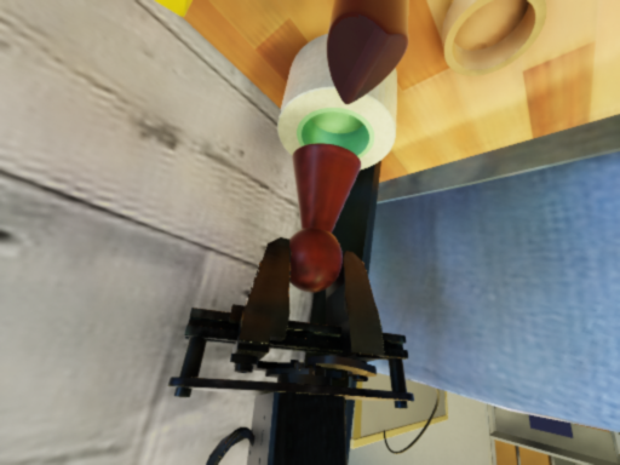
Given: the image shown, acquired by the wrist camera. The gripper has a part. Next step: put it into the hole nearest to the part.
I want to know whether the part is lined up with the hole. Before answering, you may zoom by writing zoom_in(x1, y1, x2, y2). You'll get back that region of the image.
zoom_in(140, 30, 480, 370)
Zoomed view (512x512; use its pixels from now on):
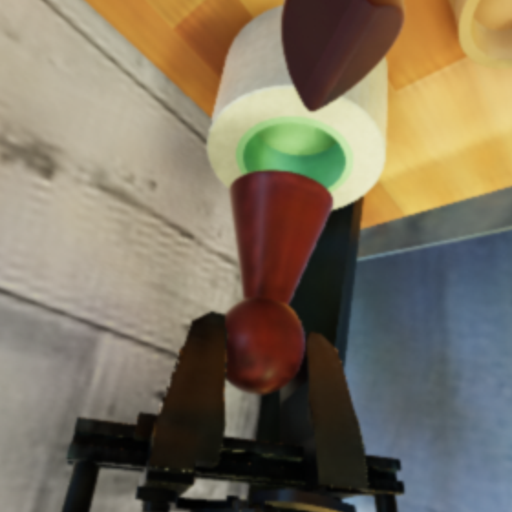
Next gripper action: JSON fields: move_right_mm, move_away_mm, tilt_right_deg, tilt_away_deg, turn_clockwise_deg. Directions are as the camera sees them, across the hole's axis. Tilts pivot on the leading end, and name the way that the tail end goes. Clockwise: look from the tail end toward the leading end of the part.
{"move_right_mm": 3.0, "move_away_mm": 5.1, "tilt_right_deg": 0, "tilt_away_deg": -9, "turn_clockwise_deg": 0}
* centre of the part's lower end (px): (281, 197)
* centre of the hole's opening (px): (293, 163)
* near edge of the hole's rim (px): (299, 123)
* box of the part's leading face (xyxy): [229, 168, 333, 220]
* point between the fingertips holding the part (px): (256, 335)
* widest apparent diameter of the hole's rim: 103 px
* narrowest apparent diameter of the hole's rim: 72 px
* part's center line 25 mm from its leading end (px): (271, 260)
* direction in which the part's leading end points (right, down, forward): [0.14, -0.97, 0.22]
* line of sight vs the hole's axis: 49°
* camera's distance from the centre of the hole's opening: 17.5 cm
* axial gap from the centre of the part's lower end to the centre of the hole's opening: 21.2 mm
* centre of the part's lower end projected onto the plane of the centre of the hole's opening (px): (287, 153)
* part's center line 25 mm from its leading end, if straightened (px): (272, 256)
